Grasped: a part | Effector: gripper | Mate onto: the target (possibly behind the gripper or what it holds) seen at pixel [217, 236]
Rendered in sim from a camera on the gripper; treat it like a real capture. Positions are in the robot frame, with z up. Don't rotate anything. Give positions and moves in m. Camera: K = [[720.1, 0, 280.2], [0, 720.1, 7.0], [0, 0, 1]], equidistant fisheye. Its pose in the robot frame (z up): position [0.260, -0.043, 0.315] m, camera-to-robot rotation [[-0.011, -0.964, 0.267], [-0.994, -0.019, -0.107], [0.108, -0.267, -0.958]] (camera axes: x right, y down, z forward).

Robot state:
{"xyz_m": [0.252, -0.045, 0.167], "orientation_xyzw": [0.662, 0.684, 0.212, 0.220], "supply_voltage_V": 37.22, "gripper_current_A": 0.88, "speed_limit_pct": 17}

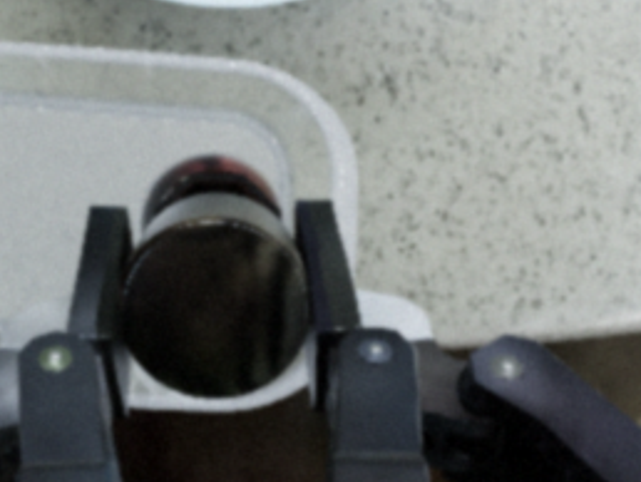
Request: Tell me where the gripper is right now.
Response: [0.252, -0.045, 0.167]
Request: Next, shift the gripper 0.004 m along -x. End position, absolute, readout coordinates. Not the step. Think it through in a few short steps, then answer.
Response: Now at [0.252, -0.045, 0.167]
Move by [-0.004, 0.000, 0.000]
x: 0.252 - 0.004 = 0.248
y: -0.045 + 0.000 = -0.045
z: 0.167 + 0.000 = 0.167
Answer: [0.248, -0.045, 0.167]
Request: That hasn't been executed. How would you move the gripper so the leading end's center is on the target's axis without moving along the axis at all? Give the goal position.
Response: [0.260, -0.045, 0.167]
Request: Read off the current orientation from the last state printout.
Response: [0.662, 0.684, 0.212, 0.220]
